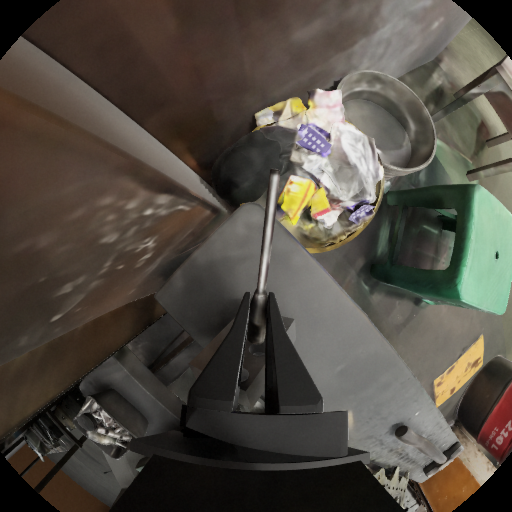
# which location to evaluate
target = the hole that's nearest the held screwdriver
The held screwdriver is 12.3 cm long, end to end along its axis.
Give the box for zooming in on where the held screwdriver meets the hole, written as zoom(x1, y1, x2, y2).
zoom(190, 270, 300, 380)
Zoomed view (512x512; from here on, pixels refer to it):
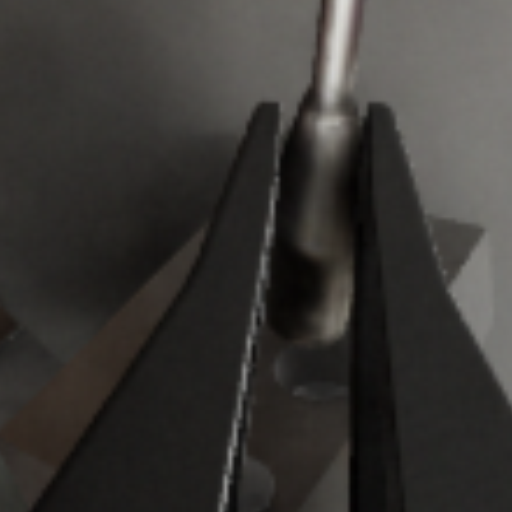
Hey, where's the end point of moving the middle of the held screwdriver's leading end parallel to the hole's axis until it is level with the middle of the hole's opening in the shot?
(309, 354)
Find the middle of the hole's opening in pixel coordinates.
(316, 369)
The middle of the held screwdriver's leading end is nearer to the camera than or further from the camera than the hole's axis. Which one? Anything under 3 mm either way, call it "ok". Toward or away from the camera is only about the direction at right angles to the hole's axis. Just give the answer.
Further
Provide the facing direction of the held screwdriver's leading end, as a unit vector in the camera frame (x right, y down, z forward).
[-0.09, 0.86, 0.50]
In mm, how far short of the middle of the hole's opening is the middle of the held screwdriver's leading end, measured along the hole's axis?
9 mm
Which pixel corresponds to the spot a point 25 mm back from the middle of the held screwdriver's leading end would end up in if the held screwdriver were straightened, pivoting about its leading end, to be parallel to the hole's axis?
(280, 202)
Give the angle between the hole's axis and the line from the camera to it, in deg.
44°
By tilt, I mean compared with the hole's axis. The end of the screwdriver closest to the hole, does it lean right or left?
It leans left.
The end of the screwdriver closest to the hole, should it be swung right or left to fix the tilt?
It should be swung right.
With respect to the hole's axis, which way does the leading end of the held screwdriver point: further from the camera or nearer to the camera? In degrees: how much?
Further, 9°
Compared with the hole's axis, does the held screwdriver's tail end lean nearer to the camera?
Yes
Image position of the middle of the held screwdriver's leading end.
(302, 317)
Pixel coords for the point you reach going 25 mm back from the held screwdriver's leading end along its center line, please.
(316, 215)
